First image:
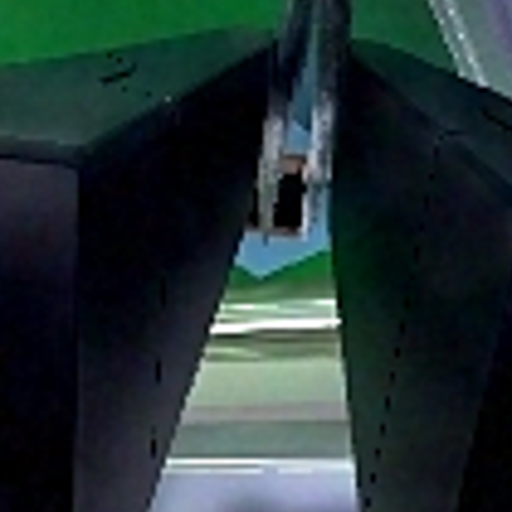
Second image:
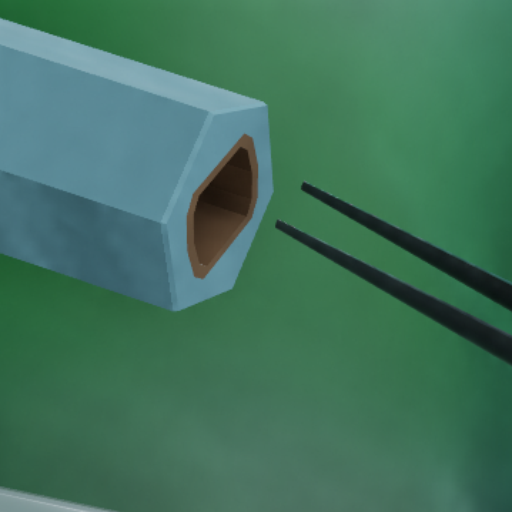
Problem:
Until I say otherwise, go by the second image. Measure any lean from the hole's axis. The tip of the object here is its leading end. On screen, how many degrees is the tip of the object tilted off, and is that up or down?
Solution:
10°, up
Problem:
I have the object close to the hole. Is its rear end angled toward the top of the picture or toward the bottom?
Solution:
Bottom
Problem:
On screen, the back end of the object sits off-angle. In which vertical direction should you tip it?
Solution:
Up
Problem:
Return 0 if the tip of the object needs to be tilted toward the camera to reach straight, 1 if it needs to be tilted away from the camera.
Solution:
1
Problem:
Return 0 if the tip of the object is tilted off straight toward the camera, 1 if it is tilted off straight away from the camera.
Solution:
0
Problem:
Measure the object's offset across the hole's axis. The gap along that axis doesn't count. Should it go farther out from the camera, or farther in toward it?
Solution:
Farther out from the camera, 7.6 mm.
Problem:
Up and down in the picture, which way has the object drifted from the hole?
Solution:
Up
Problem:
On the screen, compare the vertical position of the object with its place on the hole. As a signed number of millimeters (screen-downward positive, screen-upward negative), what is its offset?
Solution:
-2.7 mm
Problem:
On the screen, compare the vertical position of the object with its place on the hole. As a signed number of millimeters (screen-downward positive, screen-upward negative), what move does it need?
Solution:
+2.7 mm
